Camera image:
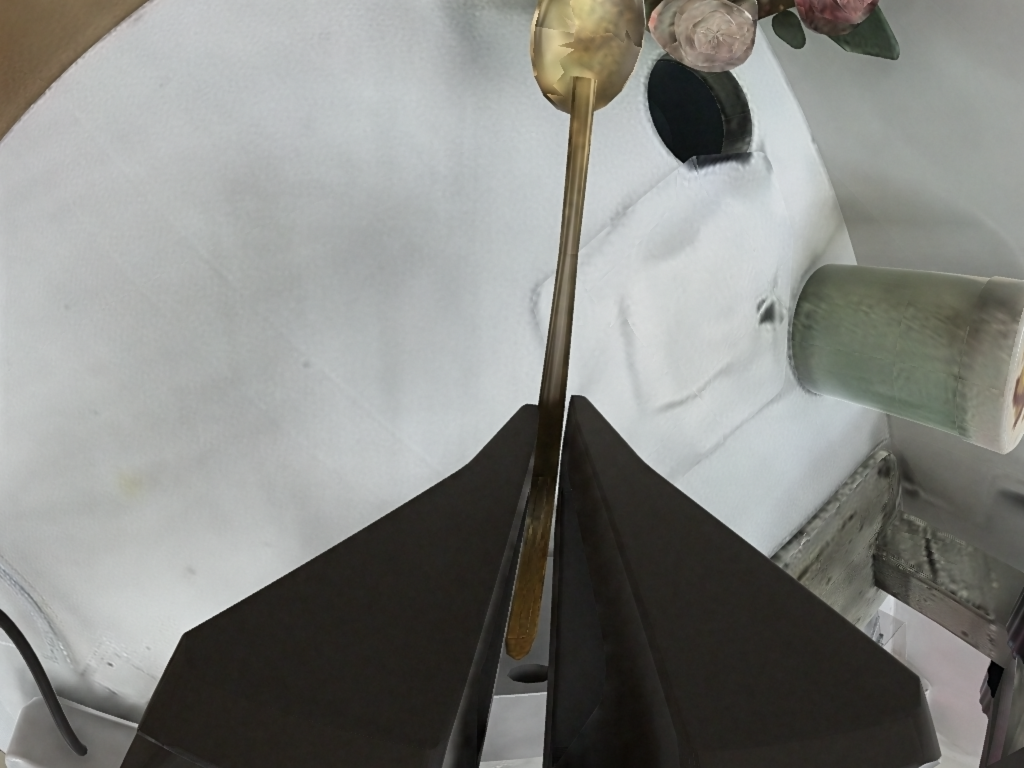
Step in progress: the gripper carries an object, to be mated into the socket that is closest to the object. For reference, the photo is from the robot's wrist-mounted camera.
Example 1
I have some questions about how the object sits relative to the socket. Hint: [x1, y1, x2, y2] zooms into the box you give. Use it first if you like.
[430, 540, 610, 720]
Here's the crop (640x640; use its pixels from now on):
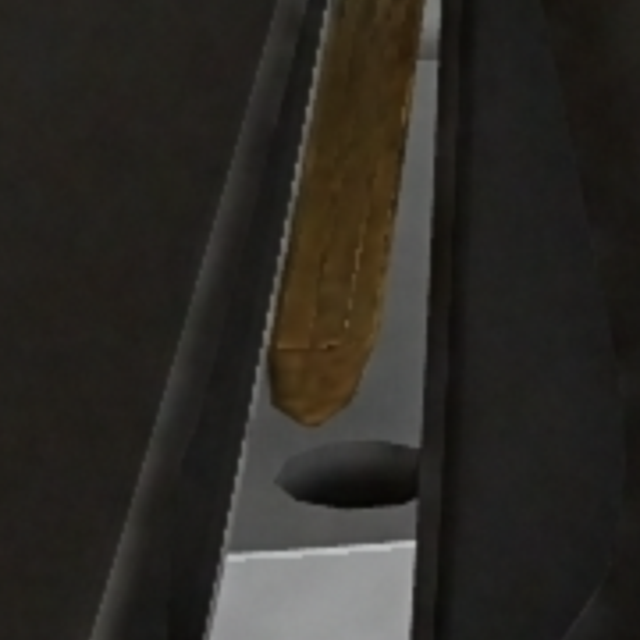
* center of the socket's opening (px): (361, 474)
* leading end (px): (310, 418)
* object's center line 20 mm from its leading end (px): (337, 238)
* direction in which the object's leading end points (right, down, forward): [-0.08, 0.93, 0.35]
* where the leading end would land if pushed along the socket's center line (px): (302, 466)

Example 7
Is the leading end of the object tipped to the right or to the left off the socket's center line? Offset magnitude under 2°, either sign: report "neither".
neither

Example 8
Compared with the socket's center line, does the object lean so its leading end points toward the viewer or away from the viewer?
away
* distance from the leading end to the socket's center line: 4.4 mm
